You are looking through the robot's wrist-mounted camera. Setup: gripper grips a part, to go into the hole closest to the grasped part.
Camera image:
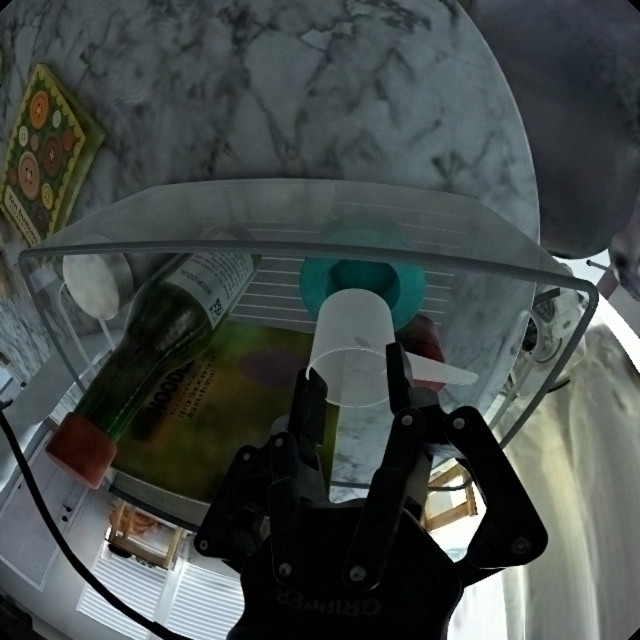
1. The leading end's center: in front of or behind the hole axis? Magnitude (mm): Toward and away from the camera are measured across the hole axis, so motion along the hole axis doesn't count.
13.2 mm behind
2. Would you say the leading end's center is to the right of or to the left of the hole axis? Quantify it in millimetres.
3.4 mm left
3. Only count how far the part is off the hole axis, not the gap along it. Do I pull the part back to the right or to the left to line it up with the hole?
right
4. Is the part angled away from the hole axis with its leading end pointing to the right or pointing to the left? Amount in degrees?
1.7° left
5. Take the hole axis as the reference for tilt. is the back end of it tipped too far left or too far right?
right
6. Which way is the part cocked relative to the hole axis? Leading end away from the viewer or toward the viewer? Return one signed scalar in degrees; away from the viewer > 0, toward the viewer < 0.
-4.3
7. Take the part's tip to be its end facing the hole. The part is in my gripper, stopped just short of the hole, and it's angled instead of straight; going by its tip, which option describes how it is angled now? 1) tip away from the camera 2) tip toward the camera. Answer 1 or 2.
2
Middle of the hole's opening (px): [362, 289]
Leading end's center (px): [355, 317]
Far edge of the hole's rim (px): [360, 320]
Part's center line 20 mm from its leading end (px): [354, 340]
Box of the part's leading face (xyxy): [319, 287, 390, 343]
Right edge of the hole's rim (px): [400, 292]
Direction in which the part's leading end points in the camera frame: [0.11, -0.64, 0.76]
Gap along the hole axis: 11.5 mm
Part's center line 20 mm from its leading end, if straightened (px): [353, 338]
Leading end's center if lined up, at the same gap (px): [361, 299]
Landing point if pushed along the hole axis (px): [355, 307]
